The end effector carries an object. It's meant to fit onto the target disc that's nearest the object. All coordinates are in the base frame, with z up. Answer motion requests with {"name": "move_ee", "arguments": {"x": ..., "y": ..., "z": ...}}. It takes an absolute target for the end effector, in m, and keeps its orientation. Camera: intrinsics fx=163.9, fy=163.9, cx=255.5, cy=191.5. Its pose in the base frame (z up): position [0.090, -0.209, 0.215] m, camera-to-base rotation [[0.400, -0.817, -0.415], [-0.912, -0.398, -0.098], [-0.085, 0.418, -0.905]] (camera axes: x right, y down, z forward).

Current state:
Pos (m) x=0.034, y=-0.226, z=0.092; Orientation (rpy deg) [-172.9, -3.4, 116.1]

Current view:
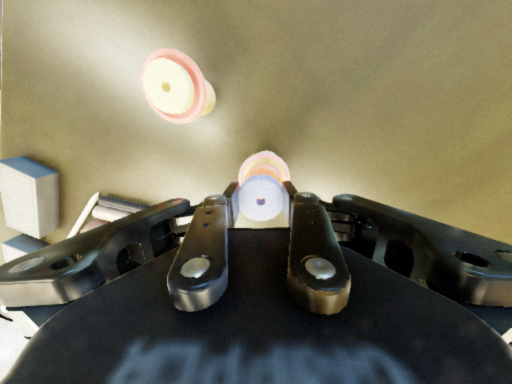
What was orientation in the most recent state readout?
[-172.9, -3.4, 116.1]

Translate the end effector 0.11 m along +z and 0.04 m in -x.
{"name": "move_ee", "arguments": {"x": -0.006, "y": -0.226, "z": 0.202}}

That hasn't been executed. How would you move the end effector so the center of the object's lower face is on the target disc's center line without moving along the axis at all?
{"name": "move_ee", "arguments": {"x": 0.034, "y": -0.226, "z": 0.092}}
